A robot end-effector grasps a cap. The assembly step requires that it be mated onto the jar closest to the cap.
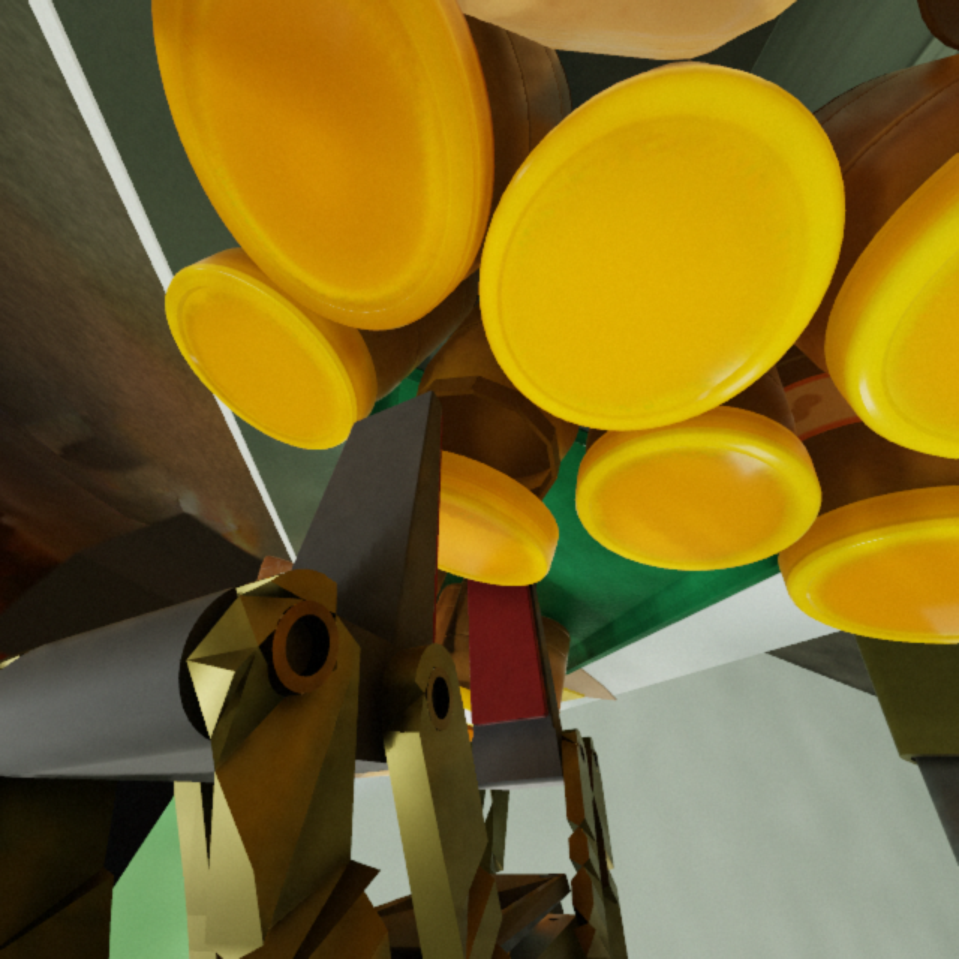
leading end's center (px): (460, 512)
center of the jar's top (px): (473, 461)
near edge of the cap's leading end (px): (484, 463)
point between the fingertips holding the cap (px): (457, 489)
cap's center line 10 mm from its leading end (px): (448, 542)
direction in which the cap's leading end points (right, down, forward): [0.32, -0.79, 0.51]
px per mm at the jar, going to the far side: 2.1
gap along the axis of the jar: 16 mm
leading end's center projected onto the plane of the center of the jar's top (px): (476, 475)
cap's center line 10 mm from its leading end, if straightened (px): (448, 539)
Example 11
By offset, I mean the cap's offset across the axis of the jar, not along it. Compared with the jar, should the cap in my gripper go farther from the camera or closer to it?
It should go closer to the camera.
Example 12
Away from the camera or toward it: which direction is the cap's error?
Away from the camera.
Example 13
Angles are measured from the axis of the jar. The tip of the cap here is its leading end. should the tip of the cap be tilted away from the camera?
yes
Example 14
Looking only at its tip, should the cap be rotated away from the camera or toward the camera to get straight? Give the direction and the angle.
Away from the camera, 8.9°
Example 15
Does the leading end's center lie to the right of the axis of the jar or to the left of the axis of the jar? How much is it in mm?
right, 3 mm
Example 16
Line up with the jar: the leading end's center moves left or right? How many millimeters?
left, 3 mm
